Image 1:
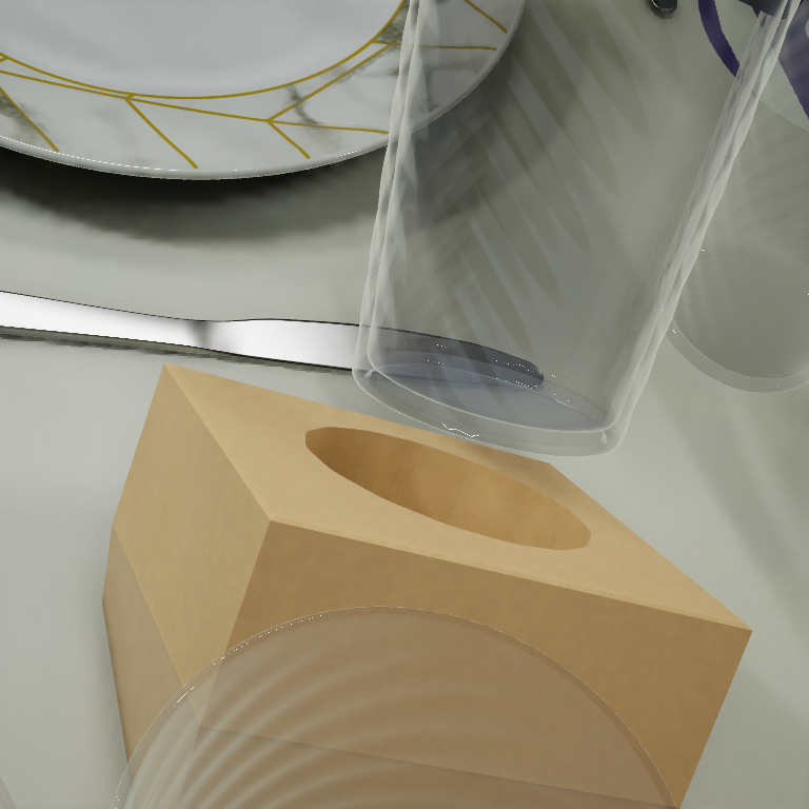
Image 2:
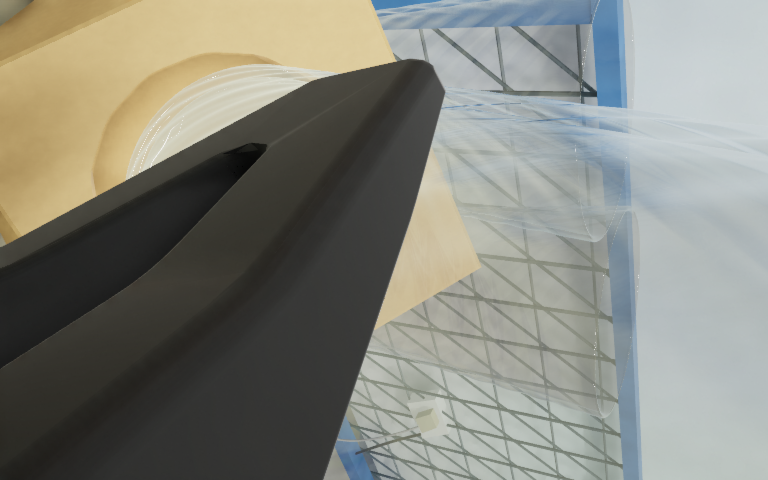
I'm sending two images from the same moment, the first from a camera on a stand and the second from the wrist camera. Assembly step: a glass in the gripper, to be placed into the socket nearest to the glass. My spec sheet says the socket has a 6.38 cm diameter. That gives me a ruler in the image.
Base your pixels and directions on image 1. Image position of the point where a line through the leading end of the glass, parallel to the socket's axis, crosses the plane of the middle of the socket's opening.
(455, 491)
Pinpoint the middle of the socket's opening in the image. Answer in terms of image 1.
(448, 485)
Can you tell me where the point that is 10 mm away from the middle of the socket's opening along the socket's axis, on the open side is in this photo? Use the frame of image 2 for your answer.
(239, 195)
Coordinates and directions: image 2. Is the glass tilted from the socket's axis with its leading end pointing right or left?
Left
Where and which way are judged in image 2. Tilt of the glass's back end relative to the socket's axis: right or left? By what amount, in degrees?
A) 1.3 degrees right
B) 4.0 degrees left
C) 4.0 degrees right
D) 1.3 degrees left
C
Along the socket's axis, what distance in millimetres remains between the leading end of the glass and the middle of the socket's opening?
18.7 mm
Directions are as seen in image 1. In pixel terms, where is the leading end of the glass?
(485, 407)
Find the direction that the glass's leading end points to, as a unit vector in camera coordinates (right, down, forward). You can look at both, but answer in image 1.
[-0.24, 0.94, 0.25]
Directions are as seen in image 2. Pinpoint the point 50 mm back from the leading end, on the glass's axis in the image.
(339, 279)
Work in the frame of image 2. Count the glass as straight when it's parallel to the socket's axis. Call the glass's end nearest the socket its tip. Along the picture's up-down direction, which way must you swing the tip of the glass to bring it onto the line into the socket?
Downward
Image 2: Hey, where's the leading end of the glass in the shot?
(259, 195)
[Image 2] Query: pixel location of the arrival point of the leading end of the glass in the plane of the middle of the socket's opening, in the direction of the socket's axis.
(245, 179)
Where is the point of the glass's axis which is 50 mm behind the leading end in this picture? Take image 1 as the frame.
(550, 171)
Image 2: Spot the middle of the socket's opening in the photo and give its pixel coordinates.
(232, 187)
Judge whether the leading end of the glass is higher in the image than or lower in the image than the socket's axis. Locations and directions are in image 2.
Higher
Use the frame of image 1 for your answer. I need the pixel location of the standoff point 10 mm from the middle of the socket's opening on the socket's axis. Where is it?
(464, 441)
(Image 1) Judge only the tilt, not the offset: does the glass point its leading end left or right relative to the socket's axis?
Right
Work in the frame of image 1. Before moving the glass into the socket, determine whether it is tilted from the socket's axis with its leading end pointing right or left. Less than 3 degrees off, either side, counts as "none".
Right
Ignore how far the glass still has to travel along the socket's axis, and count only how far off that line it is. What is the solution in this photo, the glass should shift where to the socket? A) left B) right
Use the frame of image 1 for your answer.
A
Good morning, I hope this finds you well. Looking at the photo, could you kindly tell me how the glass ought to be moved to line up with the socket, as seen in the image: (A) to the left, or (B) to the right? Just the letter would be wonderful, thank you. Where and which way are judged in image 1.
A
